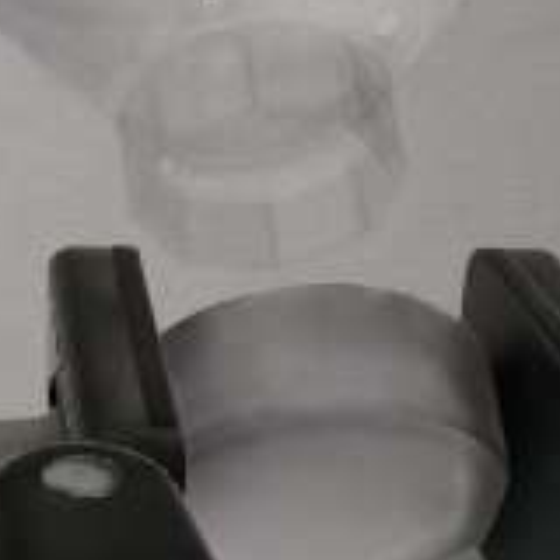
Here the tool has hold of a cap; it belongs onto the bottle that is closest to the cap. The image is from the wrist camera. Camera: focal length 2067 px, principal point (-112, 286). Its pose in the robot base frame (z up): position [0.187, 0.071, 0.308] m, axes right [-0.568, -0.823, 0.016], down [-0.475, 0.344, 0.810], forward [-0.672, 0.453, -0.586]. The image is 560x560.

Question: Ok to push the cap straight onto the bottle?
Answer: No. Move the cap 3 mm away from the camera. Then slide it straight on.
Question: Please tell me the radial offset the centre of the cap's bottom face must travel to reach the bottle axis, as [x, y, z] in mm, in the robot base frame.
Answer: [-2.3, 1.2, 0.0]
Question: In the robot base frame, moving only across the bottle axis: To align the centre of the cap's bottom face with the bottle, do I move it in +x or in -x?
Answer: -x
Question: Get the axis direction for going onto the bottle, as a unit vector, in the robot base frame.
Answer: [0.00, 0.00, -1.00]
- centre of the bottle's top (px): (266, 193)
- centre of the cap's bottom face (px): (300, 386)
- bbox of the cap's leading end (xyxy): [117, 276, 489, 481]
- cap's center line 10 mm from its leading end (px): (314, 493)
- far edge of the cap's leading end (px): (315, 479)
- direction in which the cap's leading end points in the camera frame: [0.01, -0.80, 0.60]
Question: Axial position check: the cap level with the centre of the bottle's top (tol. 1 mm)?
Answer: no
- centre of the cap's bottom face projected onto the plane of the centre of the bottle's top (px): (267, 175)
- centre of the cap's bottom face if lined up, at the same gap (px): (299, 404)
